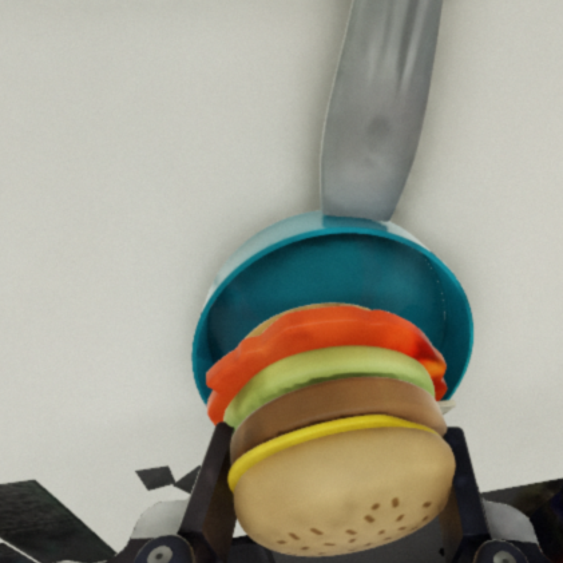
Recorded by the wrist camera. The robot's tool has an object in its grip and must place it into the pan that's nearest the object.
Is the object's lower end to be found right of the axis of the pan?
No
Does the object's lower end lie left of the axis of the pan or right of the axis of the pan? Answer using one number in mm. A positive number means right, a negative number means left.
-7
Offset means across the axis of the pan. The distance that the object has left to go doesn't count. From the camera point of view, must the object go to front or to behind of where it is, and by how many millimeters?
To behind, 17 mm
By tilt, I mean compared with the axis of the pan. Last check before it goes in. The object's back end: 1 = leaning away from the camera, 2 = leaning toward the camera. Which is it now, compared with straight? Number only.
1
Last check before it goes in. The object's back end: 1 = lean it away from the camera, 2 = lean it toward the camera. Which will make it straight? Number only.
2
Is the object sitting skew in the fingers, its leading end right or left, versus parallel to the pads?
Left
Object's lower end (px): (319, 362)
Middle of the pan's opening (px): (341, 374)
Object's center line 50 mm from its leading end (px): (346, 495)
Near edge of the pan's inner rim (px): (312, 236)
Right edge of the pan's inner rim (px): (470, 345)
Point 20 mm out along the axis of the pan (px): (349, 408)
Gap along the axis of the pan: 11 mm
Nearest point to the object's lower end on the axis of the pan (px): (345, 392)
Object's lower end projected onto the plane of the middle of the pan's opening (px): (316, 344)
